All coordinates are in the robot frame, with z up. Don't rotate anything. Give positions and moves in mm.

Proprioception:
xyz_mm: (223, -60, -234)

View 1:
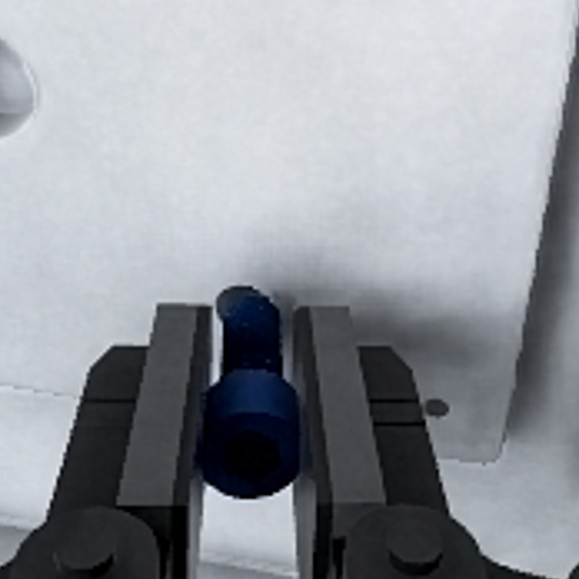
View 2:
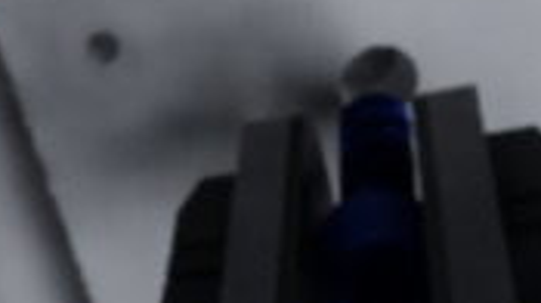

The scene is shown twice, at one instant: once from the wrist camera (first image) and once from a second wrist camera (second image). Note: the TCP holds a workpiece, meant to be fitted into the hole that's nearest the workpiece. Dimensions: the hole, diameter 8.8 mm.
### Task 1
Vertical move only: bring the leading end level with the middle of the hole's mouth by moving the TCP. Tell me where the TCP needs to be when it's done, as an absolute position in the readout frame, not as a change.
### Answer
(223, -60, -238)
